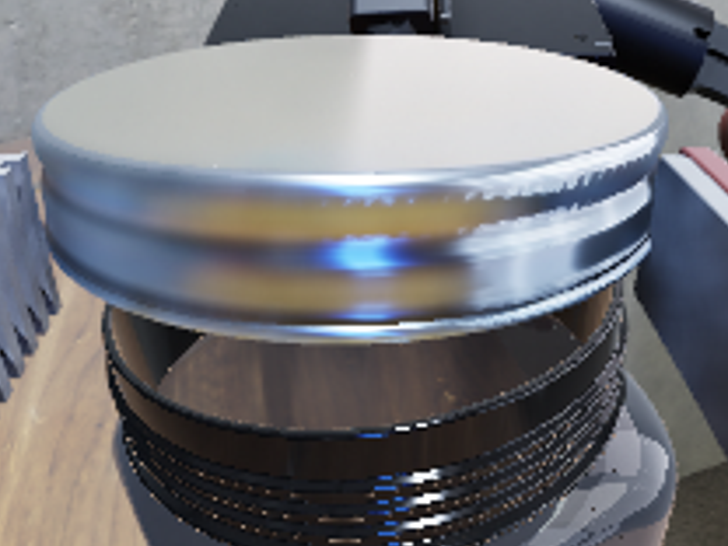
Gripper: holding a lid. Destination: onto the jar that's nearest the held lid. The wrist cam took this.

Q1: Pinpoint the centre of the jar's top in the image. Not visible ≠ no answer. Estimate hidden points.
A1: x=357, y=262
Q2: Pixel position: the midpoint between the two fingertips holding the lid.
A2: x=342, y=224
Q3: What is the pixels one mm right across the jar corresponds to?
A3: 6.9
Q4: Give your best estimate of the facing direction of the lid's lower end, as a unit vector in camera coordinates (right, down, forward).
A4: [0.00, 0.89, 0.46]
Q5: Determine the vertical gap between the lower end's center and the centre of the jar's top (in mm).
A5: 12 mm
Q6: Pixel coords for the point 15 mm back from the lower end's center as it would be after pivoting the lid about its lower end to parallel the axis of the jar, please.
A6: x=340, y=81
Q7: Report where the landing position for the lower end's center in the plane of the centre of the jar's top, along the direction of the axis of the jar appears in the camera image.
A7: x=359, y=263
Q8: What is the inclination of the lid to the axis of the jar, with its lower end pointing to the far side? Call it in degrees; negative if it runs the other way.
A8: 0
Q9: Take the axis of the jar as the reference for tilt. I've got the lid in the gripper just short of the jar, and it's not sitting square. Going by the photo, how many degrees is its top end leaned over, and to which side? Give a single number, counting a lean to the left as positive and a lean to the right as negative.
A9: -5°
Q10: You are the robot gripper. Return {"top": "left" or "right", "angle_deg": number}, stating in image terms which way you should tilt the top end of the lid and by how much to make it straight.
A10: {"top": "left", "angle_deg": 5}
